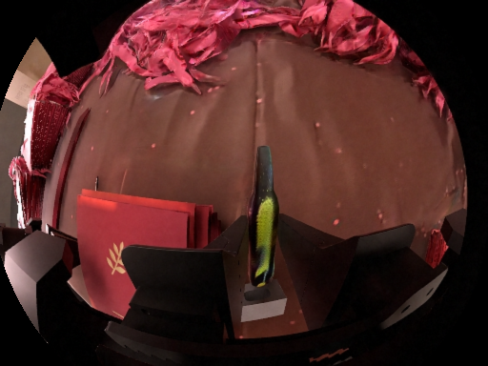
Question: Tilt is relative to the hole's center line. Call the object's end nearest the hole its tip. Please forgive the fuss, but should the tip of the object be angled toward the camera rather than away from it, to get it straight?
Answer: Yes

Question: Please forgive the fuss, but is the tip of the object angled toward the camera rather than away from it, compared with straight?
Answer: No

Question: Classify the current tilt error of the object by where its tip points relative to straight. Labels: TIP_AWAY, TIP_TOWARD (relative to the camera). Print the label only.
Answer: TIP_AWAY

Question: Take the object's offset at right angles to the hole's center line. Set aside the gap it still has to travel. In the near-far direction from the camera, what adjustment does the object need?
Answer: Move it nearer the camera.

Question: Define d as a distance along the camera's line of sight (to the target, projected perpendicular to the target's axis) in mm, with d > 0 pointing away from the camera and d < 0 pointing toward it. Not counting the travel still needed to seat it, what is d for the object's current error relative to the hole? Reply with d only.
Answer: 11.3

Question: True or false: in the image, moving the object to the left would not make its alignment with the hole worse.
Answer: True
